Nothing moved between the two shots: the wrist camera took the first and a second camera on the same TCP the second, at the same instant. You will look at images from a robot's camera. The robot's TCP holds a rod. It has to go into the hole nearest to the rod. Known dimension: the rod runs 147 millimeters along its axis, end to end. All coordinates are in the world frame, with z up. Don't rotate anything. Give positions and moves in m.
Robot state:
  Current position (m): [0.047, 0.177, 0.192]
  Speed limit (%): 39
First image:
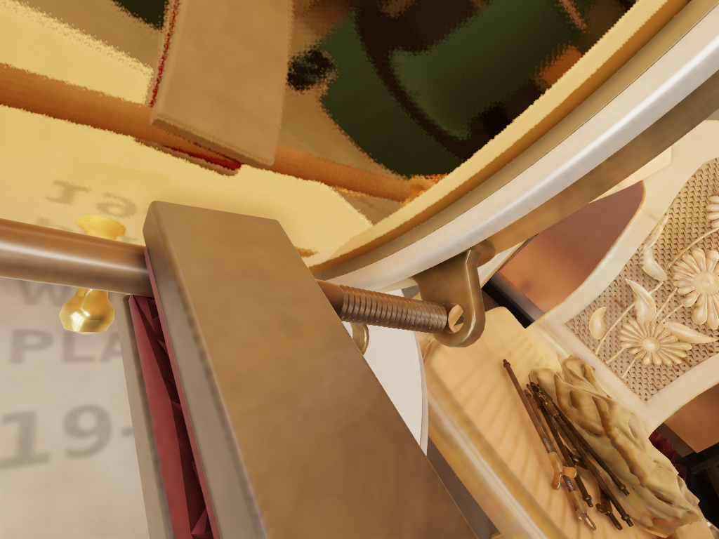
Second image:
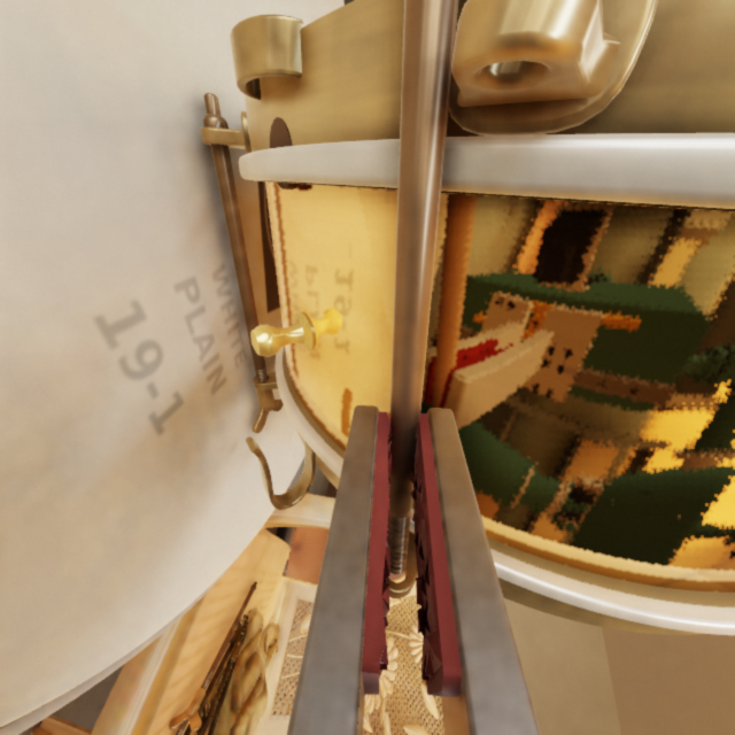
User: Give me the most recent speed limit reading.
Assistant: 39%

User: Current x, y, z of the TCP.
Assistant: [0.047, 0.177, 0.192]
